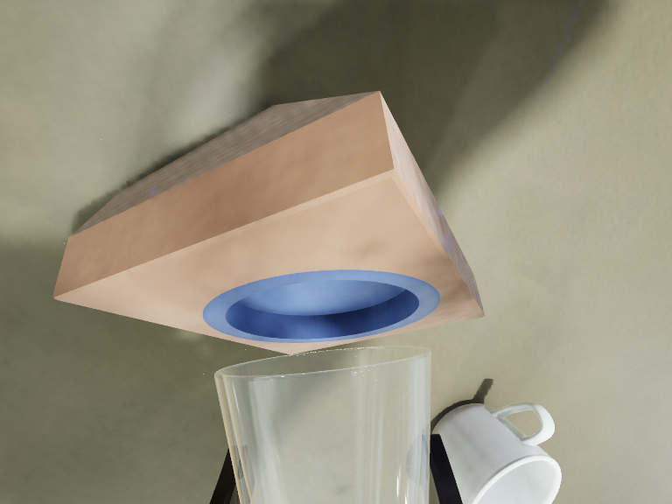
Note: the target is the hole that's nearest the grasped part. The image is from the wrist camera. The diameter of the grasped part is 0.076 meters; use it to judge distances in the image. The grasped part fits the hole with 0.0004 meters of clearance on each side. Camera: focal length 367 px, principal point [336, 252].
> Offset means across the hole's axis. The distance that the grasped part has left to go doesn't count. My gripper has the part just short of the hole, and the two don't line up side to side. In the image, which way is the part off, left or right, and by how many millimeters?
Left, 1.0 mm

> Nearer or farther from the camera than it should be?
nearer

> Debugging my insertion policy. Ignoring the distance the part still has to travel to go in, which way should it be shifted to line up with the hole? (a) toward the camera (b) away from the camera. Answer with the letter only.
b

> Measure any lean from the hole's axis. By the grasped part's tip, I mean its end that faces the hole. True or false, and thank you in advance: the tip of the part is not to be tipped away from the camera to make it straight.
False
